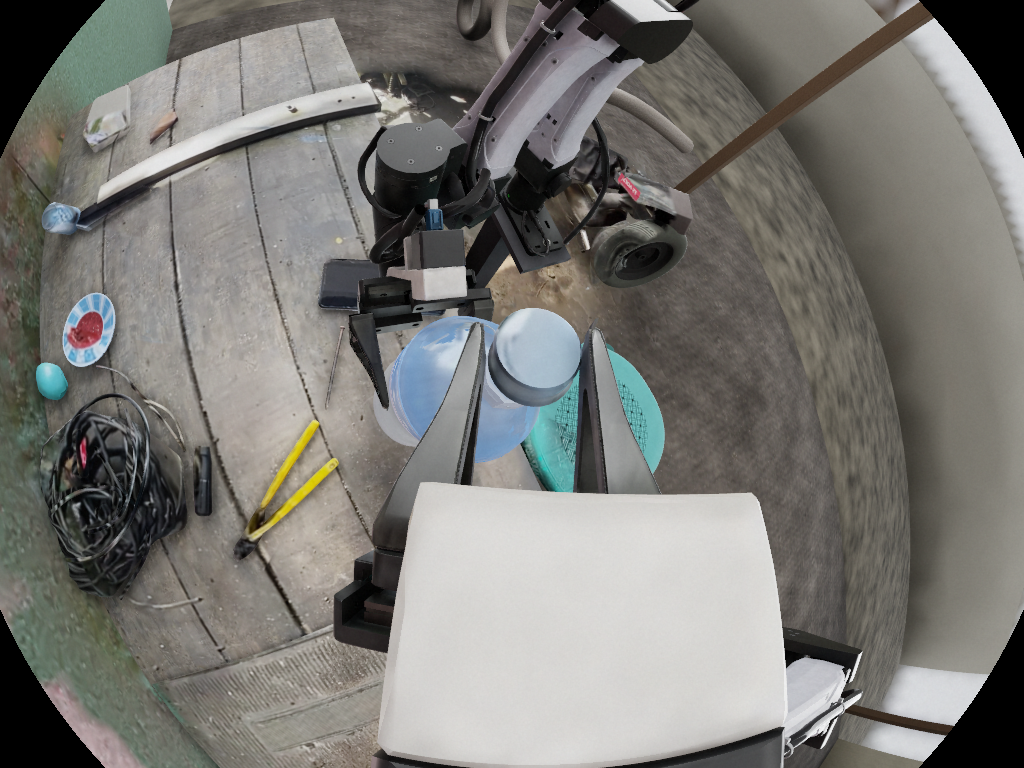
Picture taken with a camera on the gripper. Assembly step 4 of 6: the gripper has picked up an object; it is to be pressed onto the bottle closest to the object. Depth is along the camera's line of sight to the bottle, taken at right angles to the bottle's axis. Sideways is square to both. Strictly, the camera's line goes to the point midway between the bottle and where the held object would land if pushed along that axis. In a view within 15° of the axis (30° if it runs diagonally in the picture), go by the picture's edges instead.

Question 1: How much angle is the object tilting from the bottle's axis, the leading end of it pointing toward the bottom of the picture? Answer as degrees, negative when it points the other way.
10
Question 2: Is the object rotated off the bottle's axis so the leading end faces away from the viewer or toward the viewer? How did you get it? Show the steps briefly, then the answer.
Leading end at (531, 364)
20 mm back along its center line: (542, 346)
If it were straight, that would be at (554, 351)
The difference has a component of 7.5 px toward the viewer
At about 2.55 px/mm, that's 7.5 / 2.55 = 2.9 mm
Its tail end leans asin(2.9 / 20) = 8° that way, so its leading end points away from the viewer
Answer: away
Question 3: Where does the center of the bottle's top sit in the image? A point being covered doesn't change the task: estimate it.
(517, 372)
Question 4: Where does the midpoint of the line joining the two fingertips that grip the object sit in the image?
(536, 331)
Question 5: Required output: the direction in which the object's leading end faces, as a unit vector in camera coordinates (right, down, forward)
[-0.14, 0.26, 0.96]
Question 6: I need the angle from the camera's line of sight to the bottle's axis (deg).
25
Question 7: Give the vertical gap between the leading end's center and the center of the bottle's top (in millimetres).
13.5
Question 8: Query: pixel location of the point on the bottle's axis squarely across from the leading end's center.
(530, 364)
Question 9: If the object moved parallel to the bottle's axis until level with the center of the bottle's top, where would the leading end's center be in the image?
(518, 371)
